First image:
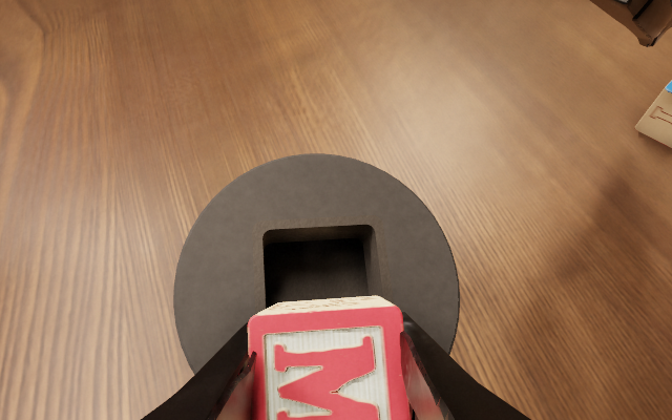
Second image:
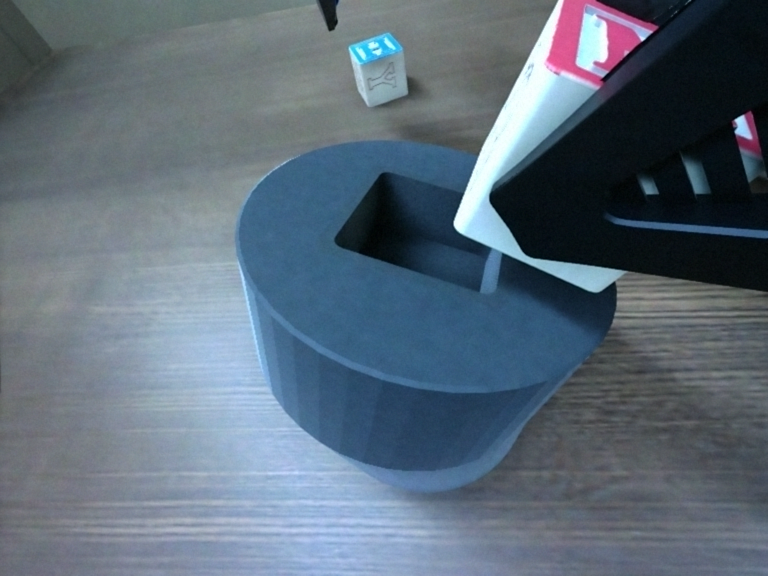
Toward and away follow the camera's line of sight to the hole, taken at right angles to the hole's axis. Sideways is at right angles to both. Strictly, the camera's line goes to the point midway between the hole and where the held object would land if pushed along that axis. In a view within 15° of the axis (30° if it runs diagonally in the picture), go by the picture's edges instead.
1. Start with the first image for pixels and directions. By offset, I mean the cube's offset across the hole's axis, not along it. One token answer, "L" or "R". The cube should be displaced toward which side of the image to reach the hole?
L
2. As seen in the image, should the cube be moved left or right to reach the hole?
Left
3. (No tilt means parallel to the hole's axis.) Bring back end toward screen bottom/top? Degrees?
Toward screen top, 9°
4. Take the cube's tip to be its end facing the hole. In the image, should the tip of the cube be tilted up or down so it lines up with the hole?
down
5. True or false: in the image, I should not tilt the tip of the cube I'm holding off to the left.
False
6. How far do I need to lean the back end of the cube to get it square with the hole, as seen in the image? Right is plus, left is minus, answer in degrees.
9°
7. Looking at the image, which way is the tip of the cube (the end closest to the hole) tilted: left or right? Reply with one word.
right
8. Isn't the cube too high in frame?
No
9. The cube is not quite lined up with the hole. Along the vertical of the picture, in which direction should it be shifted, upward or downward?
Upward
